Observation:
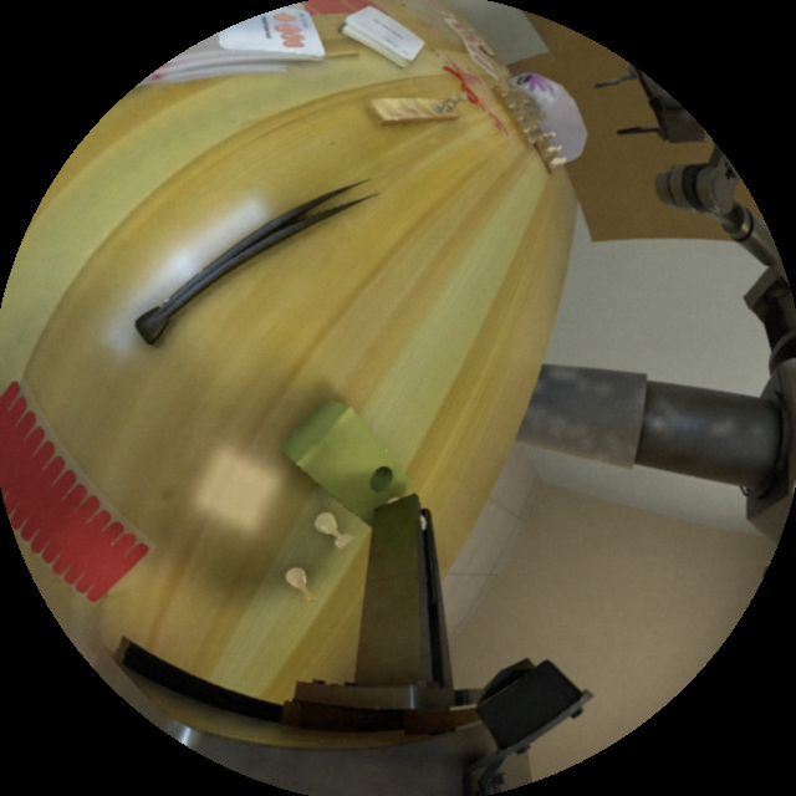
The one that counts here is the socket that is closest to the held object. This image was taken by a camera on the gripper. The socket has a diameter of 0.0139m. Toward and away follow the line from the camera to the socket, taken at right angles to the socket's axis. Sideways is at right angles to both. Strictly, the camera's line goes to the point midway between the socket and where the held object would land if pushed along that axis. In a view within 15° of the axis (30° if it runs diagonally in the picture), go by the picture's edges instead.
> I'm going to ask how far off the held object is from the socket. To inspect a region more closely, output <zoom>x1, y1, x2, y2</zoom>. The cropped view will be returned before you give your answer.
<zoom>340, 400, 480, 540</zoom>
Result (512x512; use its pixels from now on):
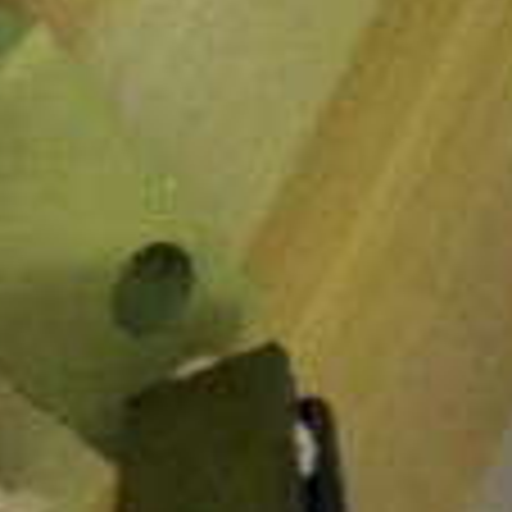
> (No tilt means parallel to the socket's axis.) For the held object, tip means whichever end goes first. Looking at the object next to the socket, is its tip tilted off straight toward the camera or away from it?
Its tip is tilted off away from the camera.
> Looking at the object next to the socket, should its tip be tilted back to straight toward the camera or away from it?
Its tip should be tilted back toward the camera.
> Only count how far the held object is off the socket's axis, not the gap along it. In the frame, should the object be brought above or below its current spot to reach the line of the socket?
Above
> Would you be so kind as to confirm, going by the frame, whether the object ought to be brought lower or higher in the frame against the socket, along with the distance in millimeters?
Higher, 9.5 mm
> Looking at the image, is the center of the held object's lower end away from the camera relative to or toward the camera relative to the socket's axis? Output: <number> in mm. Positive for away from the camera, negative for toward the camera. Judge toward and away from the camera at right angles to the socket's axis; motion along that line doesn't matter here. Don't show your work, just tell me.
15.5
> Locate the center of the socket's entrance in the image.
(154, 290)
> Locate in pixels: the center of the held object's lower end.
(199, 395)
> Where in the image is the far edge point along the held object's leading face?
(226, 411)
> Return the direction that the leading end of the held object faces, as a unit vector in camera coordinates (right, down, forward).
[-0.56, -0.04, 0.83]
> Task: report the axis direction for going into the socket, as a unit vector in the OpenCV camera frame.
[-0.64, -0.13, 0.76]
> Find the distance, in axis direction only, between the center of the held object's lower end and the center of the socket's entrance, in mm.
3.4 mm
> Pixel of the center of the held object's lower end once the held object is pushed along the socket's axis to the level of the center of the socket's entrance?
(184, 386)
